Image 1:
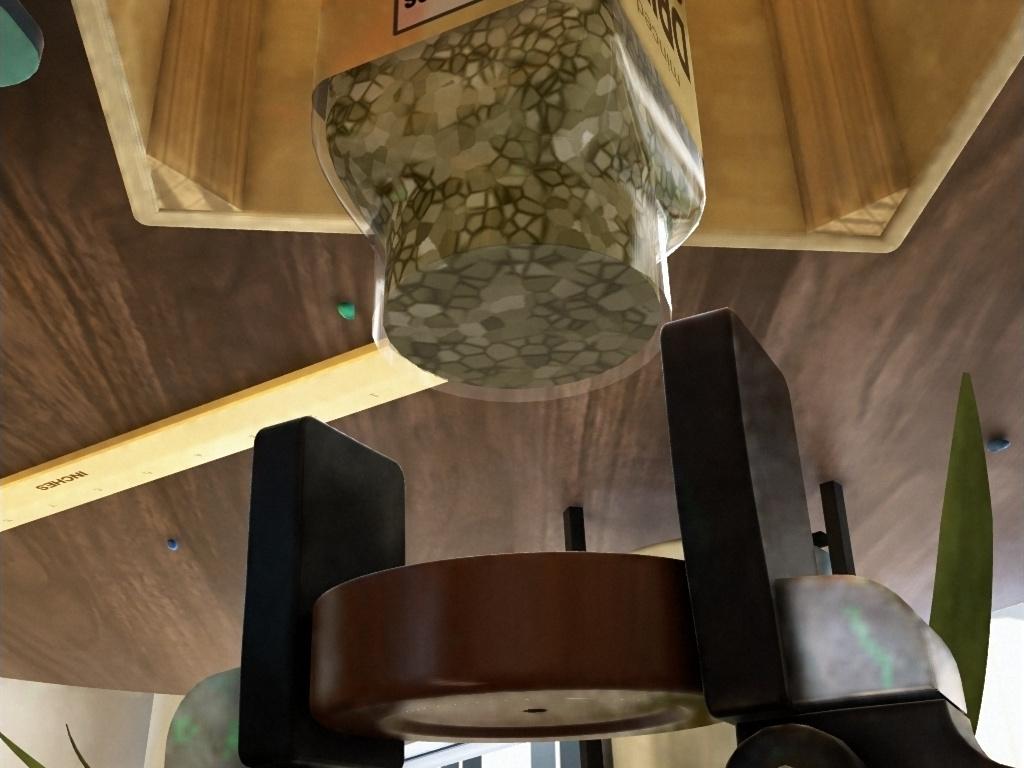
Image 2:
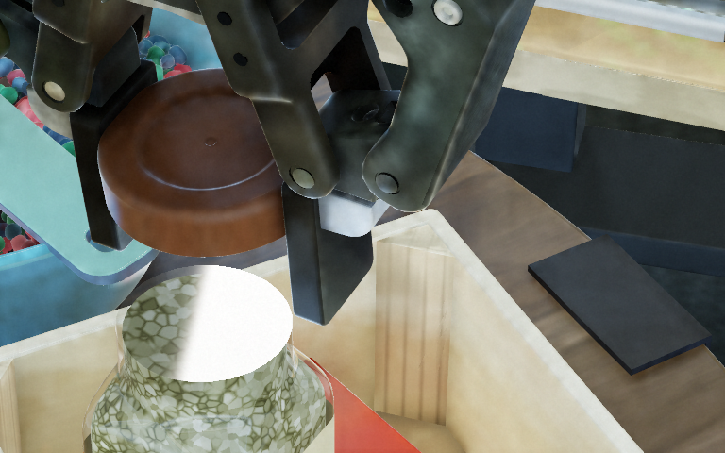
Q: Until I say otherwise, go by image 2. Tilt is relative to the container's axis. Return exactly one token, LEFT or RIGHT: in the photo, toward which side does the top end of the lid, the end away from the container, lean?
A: LEFT
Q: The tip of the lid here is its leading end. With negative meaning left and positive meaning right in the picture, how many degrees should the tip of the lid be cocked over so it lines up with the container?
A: -5°
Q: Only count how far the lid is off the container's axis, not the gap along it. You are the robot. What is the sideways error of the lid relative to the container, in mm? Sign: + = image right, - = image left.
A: +3.6 mm
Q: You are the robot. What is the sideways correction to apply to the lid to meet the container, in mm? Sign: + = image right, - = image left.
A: -3.6 mm
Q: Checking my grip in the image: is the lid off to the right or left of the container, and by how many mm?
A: Right, 3.6 mm
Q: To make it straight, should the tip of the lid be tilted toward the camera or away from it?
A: The tip should be tilted 3° toward the camera.
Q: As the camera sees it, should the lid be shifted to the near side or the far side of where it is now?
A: the near side
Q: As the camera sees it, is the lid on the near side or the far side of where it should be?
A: the far side
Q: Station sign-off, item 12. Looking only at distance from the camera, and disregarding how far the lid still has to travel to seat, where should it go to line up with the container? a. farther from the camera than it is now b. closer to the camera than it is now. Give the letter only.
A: b
